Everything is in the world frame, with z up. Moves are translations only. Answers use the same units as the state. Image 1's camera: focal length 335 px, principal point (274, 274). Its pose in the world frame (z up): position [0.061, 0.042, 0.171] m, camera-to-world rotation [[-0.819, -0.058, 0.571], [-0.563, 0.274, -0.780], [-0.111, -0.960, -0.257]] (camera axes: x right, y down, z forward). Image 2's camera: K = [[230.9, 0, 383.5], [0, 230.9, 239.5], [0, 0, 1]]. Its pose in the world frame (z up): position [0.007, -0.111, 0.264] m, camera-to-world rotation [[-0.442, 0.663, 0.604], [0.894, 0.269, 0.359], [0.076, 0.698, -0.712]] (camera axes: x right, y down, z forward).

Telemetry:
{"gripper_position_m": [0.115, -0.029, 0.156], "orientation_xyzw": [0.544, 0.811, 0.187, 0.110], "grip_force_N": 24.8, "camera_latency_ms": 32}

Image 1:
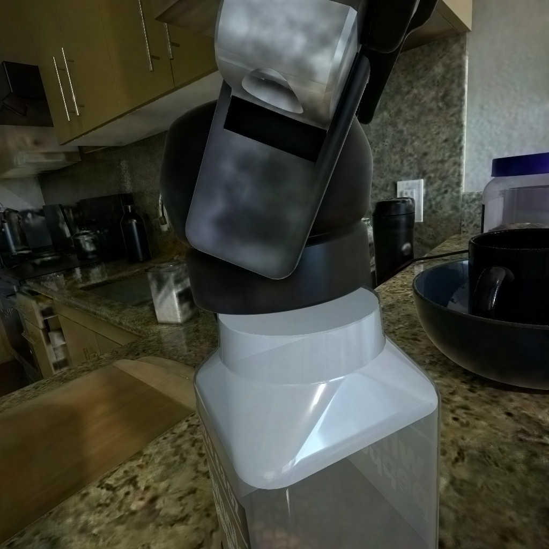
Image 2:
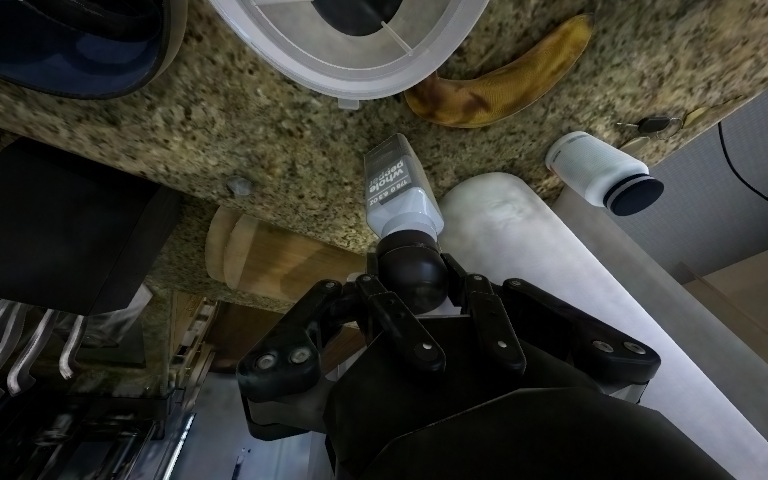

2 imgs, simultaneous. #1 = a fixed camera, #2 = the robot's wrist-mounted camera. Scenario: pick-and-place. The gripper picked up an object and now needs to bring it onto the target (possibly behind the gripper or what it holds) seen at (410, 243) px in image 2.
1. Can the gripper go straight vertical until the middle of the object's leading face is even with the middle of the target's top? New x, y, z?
[0.115, -0.029, 0.152]
